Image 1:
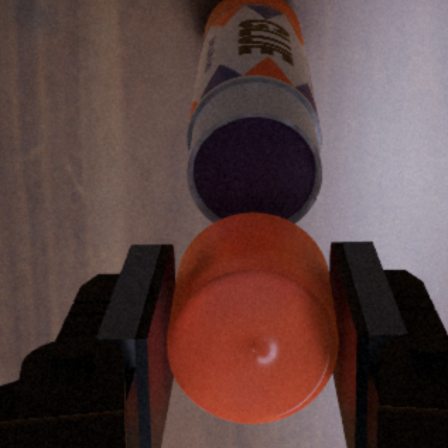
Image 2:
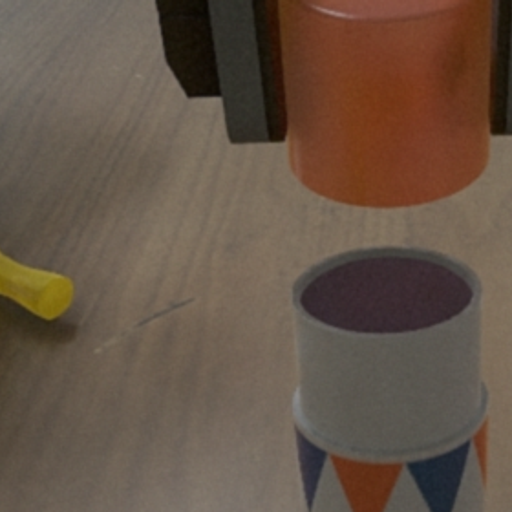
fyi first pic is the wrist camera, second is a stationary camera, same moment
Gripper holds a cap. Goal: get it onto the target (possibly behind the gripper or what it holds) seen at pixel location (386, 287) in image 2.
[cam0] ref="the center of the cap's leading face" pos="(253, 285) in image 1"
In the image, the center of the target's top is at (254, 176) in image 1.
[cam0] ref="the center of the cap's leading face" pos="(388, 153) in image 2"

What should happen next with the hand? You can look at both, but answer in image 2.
Tilt the cap's rear end 8 degrees away from the viewer, pivoting on its leading end. Shift the cap 0.9 mm to the left and 15.8 mm toward the viewer. Then push it straight on.
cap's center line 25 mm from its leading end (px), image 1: (252, 349)
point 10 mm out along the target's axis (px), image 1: (255, 199)
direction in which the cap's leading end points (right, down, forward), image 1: [-0.02, -0.22, 0.98]
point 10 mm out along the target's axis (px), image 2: (383, 217)
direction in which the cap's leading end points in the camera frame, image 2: [0.05, 0.76, 0.65]
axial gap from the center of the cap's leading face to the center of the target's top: 12.0 mm
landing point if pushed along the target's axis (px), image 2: (391, 234)
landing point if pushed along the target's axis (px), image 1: (253, 252)
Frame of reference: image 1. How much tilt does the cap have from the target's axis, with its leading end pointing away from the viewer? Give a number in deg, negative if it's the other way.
8
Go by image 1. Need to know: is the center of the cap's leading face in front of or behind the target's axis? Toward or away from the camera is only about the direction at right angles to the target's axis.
behind
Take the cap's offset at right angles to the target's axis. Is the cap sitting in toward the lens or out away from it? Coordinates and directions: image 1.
out
